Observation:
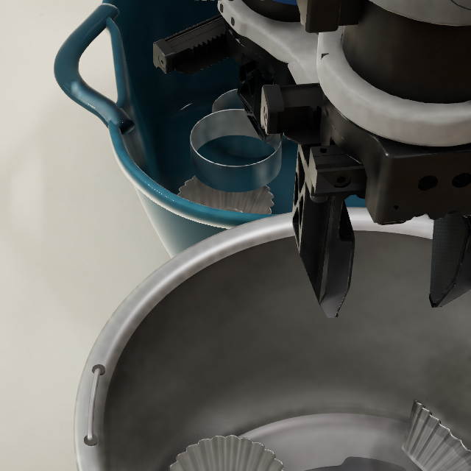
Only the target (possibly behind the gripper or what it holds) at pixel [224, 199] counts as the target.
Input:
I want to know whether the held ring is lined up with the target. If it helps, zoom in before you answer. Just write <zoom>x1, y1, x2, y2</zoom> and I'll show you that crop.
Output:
<zoom>110, 80, 310, 280</zoom>
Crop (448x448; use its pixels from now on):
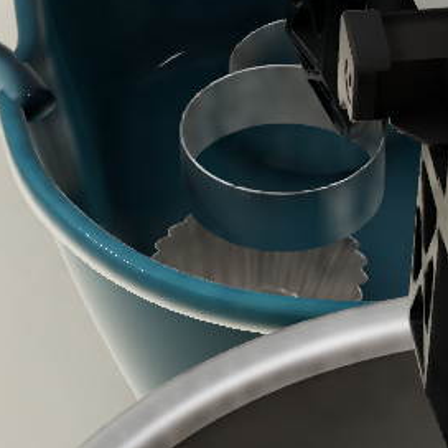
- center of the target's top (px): (257, 268)
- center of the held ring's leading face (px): (283, 185)
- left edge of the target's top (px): (145, 268)
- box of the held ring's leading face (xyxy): [182, 122, 384, 252]
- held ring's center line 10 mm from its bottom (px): (282, 152)
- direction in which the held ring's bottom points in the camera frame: [0.01, 0.73, 0.69]
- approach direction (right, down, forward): [-0.01, 0.73, 0.68]

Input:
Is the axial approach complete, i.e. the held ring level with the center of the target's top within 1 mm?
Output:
no
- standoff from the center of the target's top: 30 mm
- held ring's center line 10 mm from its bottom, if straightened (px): (283, 151)
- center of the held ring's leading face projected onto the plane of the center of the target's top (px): (282, 281)

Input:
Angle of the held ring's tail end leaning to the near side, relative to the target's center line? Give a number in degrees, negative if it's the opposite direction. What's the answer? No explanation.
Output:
1

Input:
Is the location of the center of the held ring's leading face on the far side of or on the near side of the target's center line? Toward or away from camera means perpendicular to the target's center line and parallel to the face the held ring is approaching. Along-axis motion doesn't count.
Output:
near side

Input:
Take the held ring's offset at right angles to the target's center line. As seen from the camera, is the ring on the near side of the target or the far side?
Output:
near

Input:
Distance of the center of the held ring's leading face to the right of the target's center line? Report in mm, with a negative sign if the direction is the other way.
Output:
6

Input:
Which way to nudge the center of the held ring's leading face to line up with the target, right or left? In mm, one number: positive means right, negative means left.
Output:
-6
